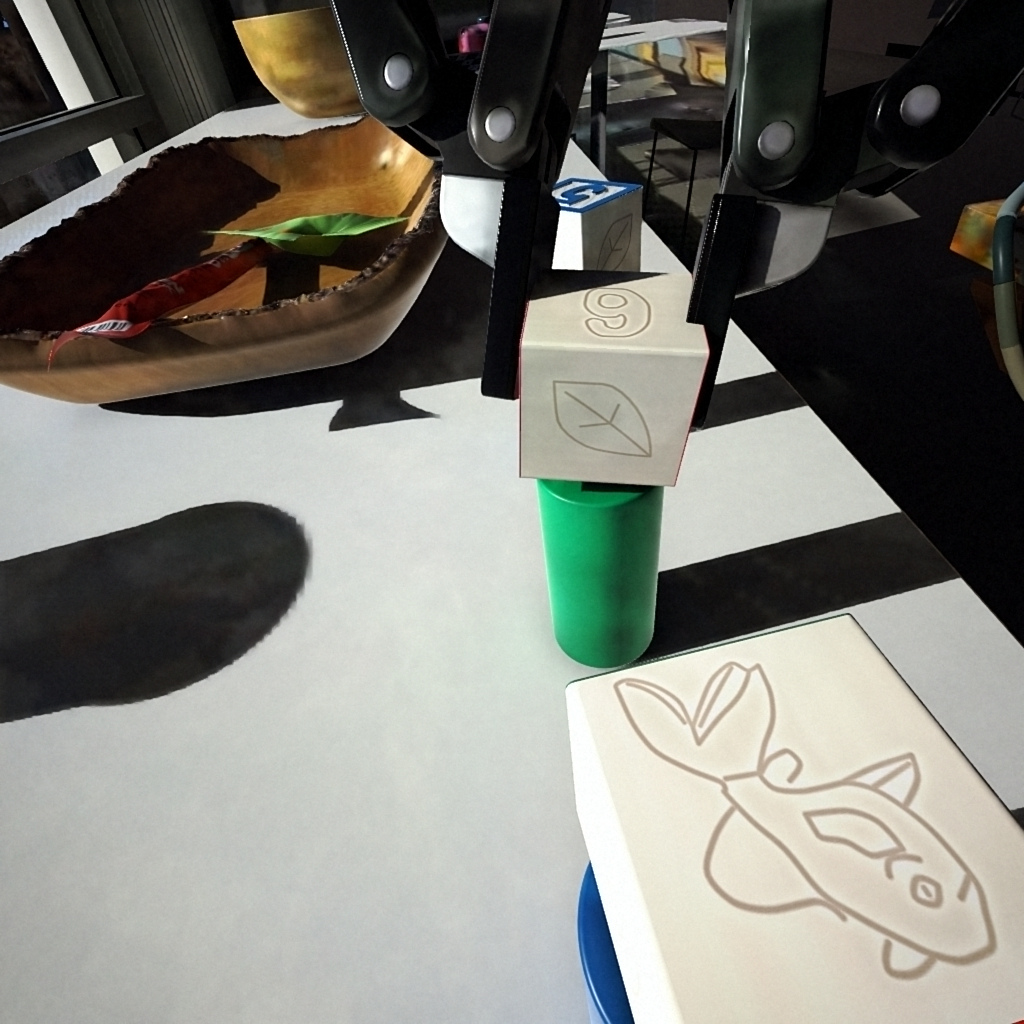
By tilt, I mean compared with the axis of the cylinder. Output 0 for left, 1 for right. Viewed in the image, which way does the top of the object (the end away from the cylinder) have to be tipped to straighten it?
0
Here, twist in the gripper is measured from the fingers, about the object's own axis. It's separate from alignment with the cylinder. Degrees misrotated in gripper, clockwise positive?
-10°
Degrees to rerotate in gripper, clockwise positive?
+10°
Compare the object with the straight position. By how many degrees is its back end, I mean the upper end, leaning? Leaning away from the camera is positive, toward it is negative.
-4°
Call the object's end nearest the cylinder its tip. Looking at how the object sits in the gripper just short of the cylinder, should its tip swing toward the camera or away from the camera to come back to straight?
Its tip should swing 4° toward the camera.
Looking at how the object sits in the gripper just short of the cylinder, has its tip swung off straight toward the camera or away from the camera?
Its tip has swung 4° away from the camera.
